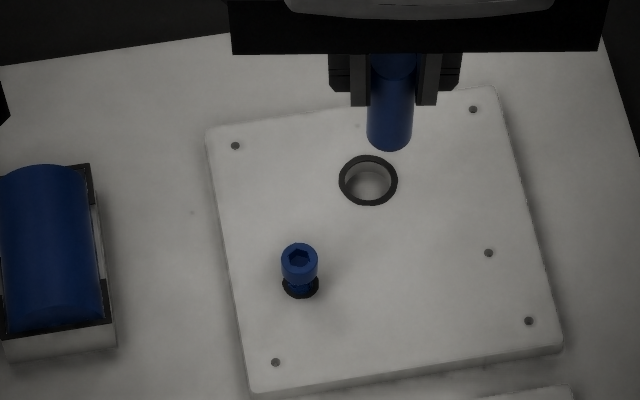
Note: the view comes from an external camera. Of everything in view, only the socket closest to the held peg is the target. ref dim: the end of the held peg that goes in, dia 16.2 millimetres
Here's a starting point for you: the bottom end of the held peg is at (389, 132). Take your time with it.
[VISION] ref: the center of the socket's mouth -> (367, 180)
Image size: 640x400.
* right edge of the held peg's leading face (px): (412, 133)
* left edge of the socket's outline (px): (344, 179)
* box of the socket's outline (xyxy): [345, 160, 391, 199]
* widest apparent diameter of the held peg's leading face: 46 px
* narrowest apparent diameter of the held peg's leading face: 40 px
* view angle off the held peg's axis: 28 degrees
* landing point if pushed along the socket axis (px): (386, 181)
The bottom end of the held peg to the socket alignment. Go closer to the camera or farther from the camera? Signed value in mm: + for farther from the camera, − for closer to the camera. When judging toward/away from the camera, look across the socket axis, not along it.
0.2
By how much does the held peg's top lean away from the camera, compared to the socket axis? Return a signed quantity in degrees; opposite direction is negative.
-4
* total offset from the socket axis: 6.7 mm
